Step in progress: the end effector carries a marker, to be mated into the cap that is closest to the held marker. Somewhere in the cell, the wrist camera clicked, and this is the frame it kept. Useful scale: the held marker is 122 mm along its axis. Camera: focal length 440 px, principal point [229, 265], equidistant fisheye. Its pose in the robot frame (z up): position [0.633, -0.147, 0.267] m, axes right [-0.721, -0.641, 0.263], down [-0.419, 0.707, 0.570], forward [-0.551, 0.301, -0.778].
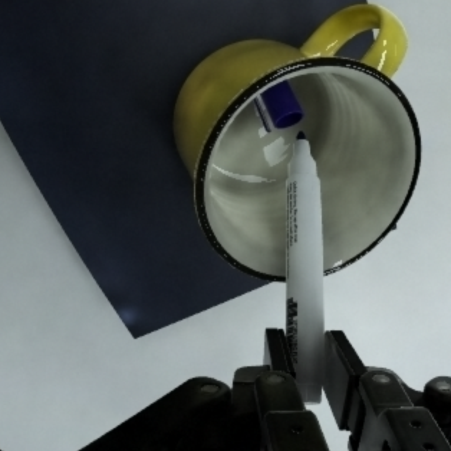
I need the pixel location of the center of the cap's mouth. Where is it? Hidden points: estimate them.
[289, 120]
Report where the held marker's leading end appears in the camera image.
[300, 131]
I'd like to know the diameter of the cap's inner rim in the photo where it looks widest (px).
28
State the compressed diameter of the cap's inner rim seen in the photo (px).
11
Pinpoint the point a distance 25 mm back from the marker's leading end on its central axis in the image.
[302, 175]
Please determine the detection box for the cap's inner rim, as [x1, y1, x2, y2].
[276, 112, 302, 127]
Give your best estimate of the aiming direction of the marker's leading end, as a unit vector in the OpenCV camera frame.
[0.05, -0.93, 0.37]
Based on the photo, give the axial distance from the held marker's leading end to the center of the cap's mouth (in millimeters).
5.6
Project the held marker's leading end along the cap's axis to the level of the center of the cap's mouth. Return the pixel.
[296, 121]
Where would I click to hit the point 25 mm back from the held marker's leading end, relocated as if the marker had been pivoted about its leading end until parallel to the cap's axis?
[321, 178]
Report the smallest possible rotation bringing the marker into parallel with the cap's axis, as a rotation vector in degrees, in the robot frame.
[7, -19, 15]
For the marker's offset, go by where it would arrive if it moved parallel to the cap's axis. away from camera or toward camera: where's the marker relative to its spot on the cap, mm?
away from camera, 4.6 mm
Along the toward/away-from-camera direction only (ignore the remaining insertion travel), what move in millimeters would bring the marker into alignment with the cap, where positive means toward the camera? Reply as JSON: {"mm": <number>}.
{"mm": 4.6}
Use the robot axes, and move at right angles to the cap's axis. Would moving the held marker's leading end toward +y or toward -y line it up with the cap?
+y
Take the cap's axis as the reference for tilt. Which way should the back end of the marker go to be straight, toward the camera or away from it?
Away from the camera, by 19°.
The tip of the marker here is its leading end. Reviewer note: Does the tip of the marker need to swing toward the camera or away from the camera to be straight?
The tip needs to swing 19° toward the camera.
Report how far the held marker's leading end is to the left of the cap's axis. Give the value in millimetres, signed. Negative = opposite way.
-2.7
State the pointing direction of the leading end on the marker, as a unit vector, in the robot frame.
[0.15, -0.58, -0.80]
